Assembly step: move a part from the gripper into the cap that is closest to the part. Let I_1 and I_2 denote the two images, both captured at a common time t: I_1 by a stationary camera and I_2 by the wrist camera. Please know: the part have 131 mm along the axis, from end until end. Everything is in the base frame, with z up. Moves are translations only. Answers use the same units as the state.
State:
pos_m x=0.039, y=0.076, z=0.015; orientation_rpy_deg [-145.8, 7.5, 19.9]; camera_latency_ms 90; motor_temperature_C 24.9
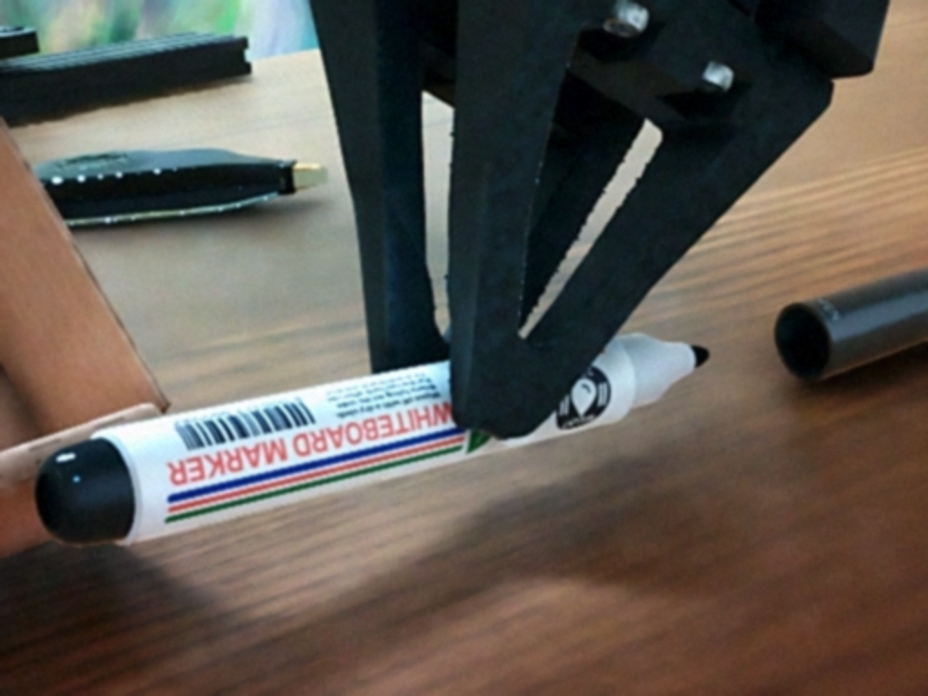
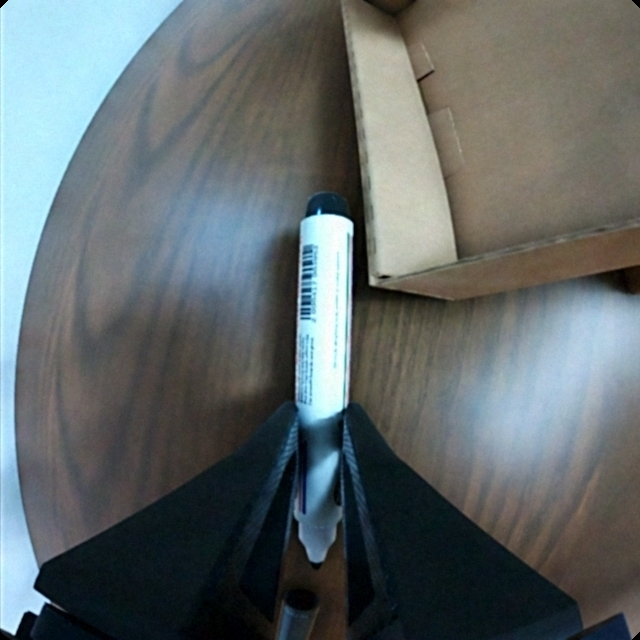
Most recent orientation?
[-145.8, 7.5, 19.9]
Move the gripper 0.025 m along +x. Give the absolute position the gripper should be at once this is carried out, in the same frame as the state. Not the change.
x=0.064, y=0.076, z=0.015
